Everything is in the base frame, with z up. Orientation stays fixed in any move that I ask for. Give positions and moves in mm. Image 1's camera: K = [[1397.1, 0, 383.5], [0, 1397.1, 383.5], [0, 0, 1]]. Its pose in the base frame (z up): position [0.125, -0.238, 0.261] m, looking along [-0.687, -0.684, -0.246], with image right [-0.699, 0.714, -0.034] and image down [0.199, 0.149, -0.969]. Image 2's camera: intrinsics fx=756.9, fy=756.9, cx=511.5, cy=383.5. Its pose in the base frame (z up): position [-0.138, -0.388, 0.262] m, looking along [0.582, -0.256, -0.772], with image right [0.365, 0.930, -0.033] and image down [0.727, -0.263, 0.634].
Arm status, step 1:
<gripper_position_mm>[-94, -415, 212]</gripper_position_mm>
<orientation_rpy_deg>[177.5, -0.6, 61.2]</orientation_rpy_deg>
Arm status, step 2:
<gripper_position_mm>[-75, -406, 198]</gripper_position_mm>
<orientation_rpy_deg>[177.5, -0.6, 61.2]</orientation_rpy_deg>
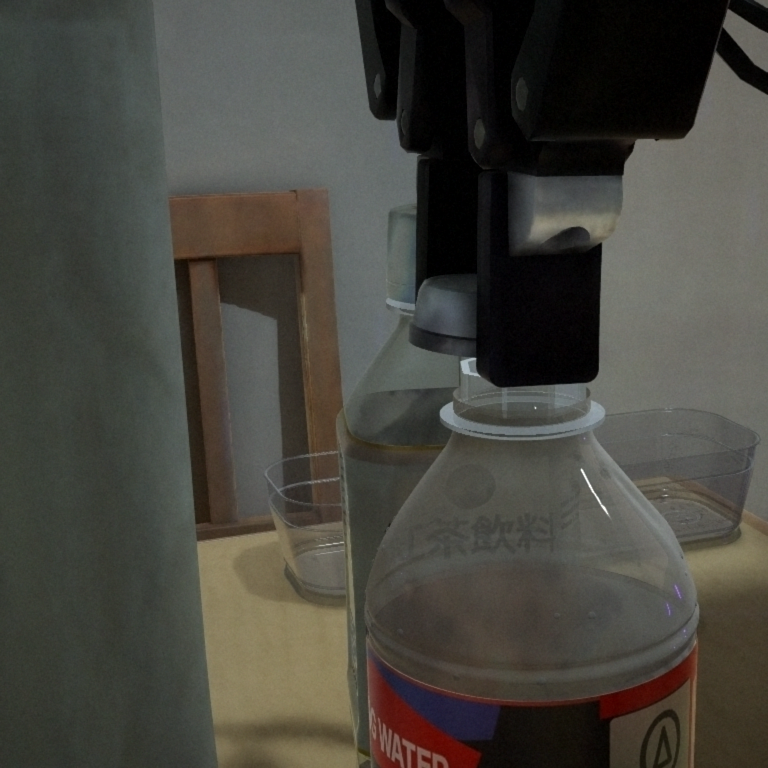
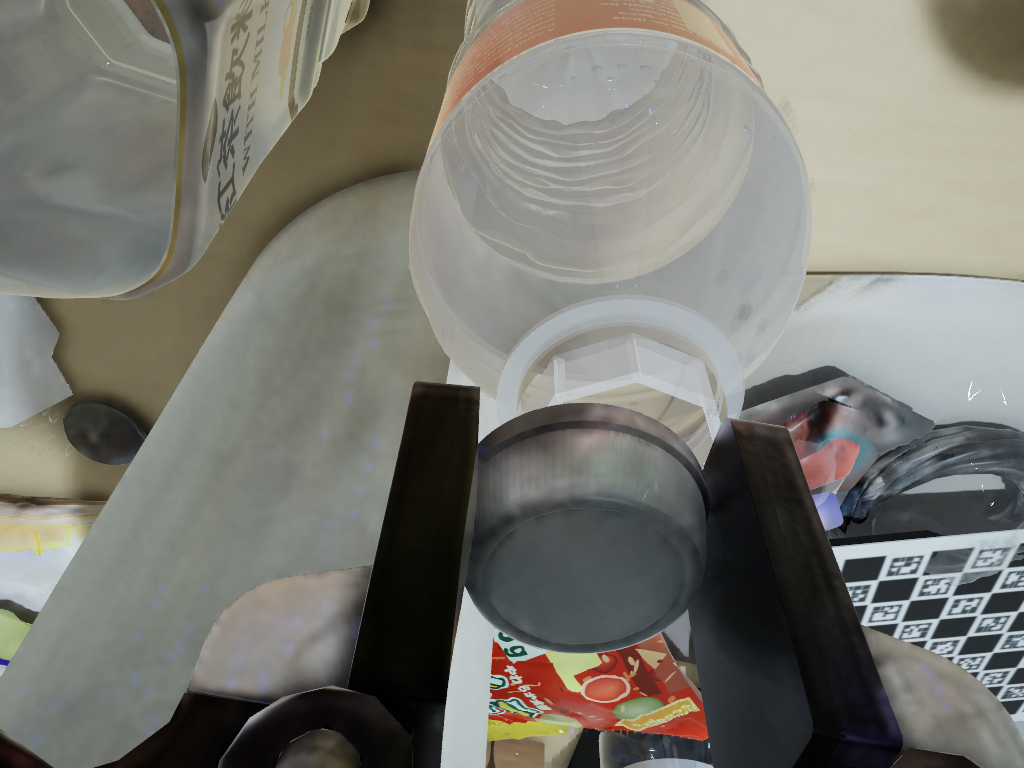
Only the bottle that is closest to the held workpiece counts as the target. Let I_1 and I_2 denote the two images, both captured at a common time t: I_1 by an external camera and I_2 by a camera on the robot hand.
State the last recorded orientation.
[177.5, -0.6, 61.2]
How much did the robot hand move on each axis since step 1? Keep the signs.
[19, 9, -14]
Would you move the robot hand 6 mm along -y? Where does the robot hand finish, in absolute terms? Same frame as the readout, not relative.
[-75, -412, 198]
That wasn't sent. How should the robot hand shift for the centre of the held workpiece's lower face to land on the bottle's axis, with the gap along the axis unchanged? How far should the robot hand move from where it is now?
[-3, 7, 0]
